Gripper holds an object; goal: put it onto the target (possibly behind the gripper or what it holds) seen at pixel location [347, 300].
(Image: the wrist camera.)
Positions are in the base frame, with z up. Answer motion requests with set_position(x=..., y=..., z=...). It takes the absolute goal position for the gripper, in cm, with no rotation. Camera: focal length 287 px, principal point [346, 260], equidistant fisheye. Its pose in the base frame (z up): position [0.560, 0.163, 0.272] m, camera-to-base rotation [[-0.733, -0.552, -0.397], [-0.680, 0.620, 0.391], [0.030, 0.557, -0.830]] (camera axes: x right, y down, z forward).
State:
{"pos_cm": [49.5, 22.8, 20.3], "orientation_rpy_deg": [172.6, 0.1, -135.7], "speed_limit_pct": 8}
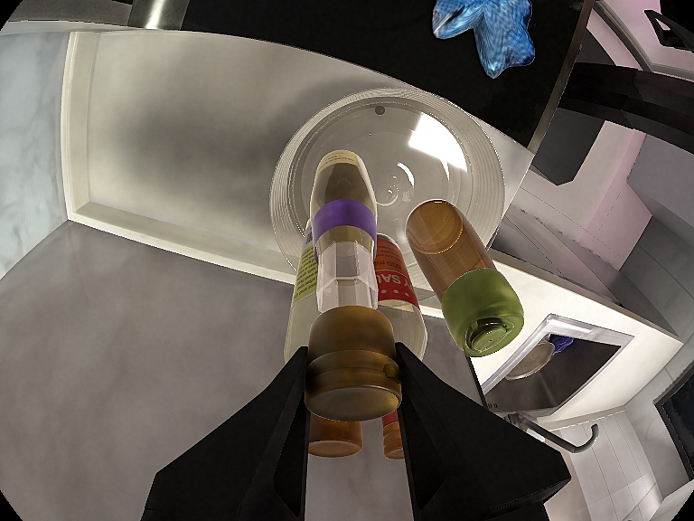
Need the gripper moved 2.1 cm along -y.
set_position(x=49.5, y=20.7, z=20.3)
